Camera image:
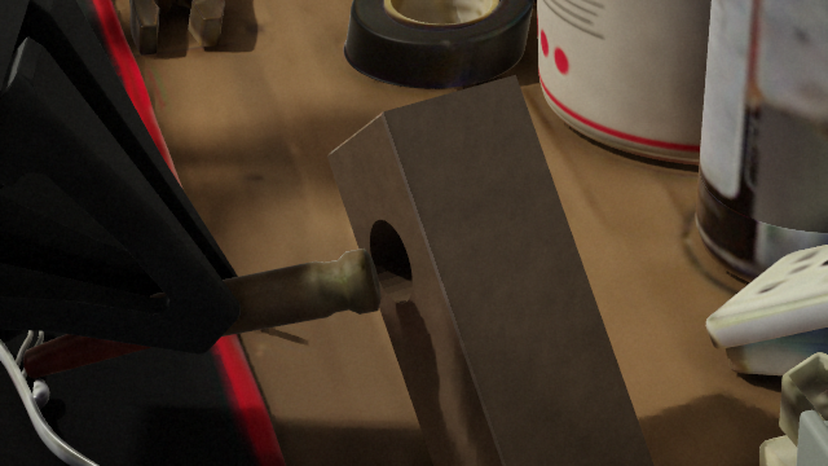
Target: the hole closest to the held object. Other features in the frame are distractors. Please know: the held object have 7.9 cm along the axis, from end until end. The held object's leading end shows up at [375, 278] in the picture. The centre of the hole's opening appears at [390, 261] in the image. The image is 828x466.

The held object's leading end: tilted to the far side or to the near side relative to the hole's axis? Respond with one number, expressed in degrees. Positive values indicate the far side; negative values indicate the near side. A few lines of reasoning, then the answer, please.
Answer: If it were straight, the held object would be seen about 68° from end-on
It's seen about 95° from end-on
Its back end leans 95 - 68 = 27° to the far side, so its leading end points to the near side
Final answer: -27
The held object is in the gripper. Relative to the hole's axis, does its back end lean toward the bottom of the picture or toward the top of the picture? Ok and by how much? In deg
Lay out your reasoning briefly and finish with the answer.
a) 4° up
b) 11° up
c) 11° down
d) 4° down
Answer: Leading end at [375, 278]
50 mm back along its center line: [152, 329]
If it were straight, that would be at [161, 345]
The difference has a component of 17.8 px toward the top of the picture
At about 4.72 px/mm, that's 17.8 / 4.72 = 3.8 mm
Its back end leans asin(3.8 / 50) = 4° that way, so its leading end points toward the bottom of the picture
Final answer: a
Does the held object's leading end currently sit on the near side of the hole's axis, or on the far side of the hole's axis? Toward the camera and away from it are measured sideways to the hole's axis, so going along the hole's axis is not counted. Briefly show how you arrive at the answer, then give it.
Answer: Leading end at [375, 278], hole at [390, 261]
Gap along the axis ≈ 5.9 mm
Pushed straight in, it lands at [400, 270]
Its miss has a component of 6.3 px to the near side
Scale that way ≈ 1.76 px/mm
Offset = 6.3 / 1.76 = 3.6 mm
Final answer: near side
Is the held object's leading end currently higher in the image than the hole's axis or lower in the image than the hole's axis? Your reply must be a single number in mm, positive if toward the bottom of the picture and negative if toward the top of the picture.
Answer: 2.5
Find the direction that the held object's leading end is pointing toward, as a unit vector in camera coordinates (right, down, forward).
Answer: [0.97, -0.22, -0.07]
